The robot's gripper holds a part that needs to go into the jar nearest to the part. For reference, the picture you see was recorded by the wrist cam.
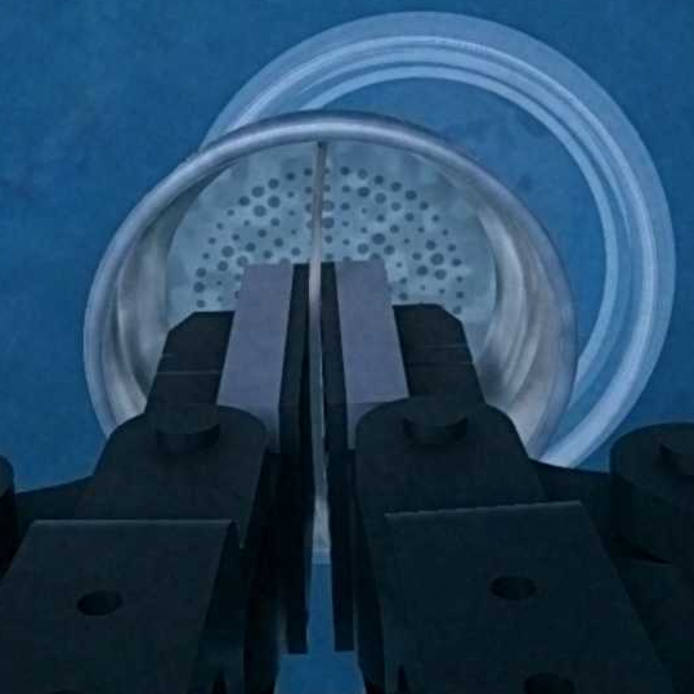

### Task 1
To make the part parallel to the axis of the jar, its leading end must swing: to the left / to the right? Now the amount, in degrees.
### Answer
6° right

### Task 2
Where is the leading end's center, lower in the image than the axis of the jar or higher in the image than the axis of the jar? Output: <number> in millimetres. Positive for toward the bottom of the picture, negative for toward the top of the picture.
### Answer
0

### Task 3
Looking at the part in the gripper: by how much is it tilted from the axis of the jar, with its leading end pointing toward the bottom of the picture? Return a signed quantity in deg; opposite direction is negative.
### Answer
-19

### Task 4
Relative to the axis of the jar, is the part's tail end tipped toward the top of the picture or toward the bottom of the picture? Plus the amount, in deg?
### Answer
19° down
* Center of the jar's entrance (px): [412, 278]
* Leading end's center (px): [330, 290]
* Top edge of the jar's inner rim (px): [412, 57]
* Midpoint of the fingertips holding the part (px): [317, 378]
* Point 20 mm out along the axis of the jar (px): [403, 299]
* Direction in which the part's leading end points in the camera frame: [-0.02, -0.31, 0.95]

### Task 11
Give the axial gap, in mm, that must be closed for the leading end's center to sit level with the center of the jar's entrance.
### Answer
Hard to tell from nearly end-on: roughly 1 to 21 mm. A look from the side would settle it.
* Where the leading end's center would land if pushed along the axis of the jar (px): [341, 278]
